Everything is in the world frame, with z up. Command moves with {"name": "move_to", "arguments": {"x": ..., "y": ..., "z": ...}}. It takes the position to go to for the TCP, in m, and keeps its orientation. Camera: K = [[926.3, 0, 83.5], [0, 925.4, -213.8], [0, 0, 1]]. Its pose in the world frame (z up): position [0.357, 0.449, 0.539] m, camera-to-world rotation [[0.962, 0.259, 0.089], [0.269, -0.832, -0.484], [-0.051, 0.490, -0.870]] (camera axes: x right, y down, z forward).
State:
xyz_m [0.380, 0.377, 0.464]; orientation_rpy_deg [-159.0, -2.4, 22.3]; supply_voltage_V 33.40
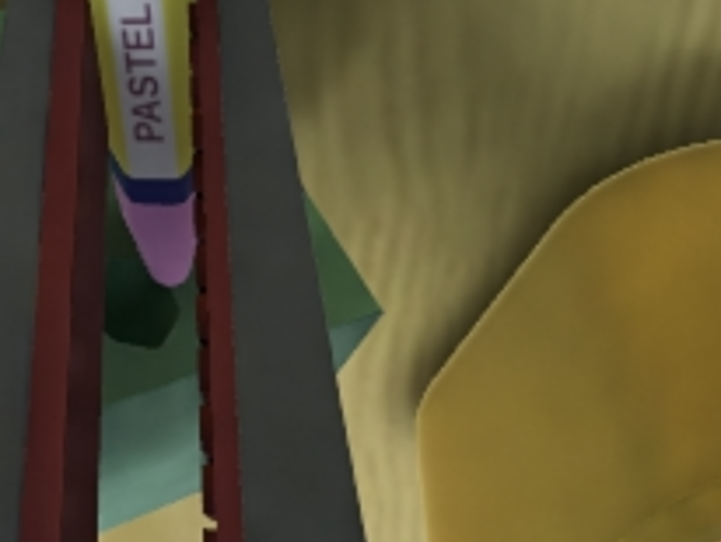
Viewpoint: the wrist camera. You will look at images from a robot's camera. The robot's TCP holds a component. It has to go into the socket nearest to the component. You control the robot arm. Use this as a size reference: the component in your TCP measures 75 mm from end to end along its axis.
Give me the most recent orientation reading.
[-159.0, -2.4, 22.3]
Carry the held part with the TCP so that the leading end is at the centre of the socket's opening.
{"name": "move_to", "arguments": {"x": 0.376, "y": 0.374, "z": 0.467}}
